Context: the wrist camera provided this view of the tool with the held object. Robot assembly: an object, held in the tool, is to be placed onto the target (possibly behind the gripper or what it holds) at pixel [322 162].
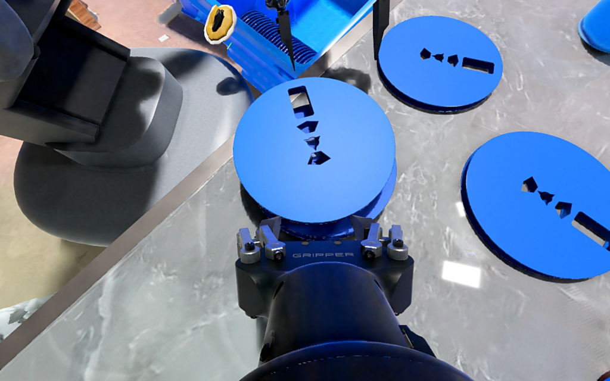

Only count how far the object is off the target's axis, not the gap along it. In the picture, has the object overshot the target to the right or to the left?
It has overshot to the left.

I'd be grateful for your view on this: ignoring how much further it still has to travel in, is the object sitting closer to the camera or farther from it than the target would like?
farther
